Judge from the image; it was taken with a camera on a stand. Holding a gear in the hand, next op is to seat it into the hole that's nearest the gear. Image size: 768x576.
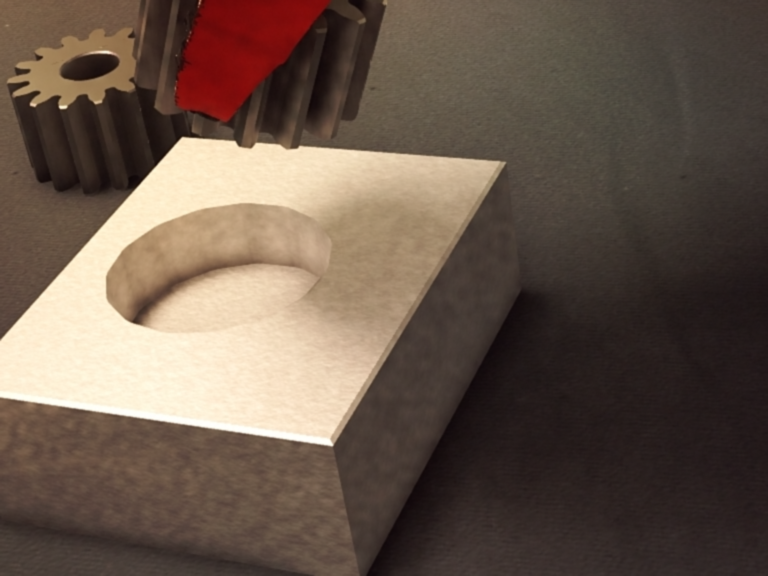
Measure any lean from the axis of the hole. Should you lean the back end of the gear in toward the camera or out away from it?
away
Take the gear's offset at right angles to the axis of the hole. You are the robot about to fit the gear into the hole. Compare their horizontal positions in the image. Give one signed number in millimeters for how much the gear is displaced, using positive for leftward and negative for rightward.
-13 mm
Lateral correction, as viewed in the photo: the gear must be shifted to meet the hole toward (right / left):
Left
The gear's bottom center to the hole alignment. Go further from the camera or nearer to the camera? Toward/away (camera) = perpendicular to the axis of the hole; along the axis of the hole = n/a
further
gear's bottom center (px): [246, 80]
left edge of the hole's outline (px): [104, 290]
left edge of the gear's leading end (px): [131, 72]
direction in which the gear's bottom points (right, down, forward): [-0.22, 0.74, 0.63]
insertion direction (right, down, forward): [0.14, 0.82, 0.56]
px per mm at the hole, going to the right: 5.1
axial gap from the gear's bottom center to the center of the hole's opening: 39 mm
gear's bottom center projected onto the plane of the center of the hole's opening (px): [284, 257]
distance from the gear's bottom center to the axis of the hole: 13 mm
